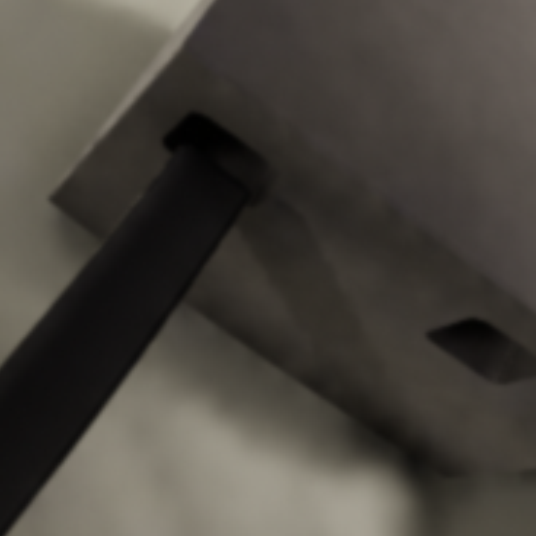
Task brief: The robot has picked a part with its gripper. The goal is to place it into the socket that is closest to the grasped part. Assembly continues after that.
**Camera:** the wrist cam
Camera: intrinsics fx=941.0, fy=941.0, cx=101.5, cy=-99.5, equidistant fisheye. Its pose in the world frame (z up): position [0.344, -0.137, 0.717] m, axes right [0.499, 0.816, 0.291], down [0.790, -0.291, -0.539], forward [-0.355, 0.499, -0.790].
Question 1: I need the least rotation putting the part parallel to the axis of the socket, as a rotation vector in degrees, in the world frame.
[-2, -1, 2]
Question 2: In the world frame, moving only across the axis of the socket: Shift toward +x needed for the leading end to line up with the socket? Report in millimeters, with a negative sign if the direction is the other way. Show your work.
Move to the right ≈ 0.3 mm, along [0.90, 0.40, 0.17]
Move further from the camera ≈ 1.9 mm, along [0.15, 0.07, -0.99]
x: 0.3 × 0.9 + 1.9 × 0.15 = 0.6 mm
Final answer: 0.6
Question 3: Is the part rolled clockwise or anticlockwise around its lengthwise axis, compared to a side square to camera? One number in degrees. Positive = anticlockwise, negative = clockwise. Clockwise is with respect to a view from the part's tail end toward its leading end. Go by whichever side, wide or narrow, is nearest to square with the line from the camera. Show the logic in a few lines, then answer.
Across its leading end, its midline runs from [176, 151] to [245, 202]
Square to the camera, that would run from [175, 151] to [246, 201]
So it's rolled about 2° clockwise
Final answer: -2
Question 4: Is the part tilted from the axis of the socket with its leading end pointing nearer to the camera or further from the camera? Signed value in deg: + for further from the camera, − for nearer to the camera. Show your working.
If it were straight, the part would be seen about 62° from end-on
It's seen about 64° from end-on
Its tail end leans 64 - 62 = 2° further from the camera, so its leading end points nearer to the camera
Final answer: -2
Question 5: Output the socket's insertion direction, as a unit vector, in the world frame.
[-0.41, 0.91, 0.00]
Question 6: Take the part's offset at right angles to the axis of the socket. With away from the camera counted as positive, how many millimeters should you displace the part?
1.9 mm
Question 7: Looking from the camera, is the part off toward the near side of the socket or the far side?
Near side
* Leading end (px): [210, 176]
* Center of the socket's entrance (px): [223, 161]
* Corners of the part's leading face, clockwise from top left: [186, 137], [258, 190], [234, 213], [166, 164]
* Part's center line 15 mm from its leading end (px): [124, 292]
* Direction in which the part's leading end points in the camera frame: [0.58, -0.58, 0.57]
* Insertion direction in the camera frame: [0.54, -0.59, 0.60]
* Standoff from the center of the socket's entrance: 3.3 mm
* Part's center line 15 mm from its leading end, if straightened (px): [130, 295]
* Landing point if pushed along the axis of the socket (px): [226, 152]
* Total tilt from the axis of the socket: 3°
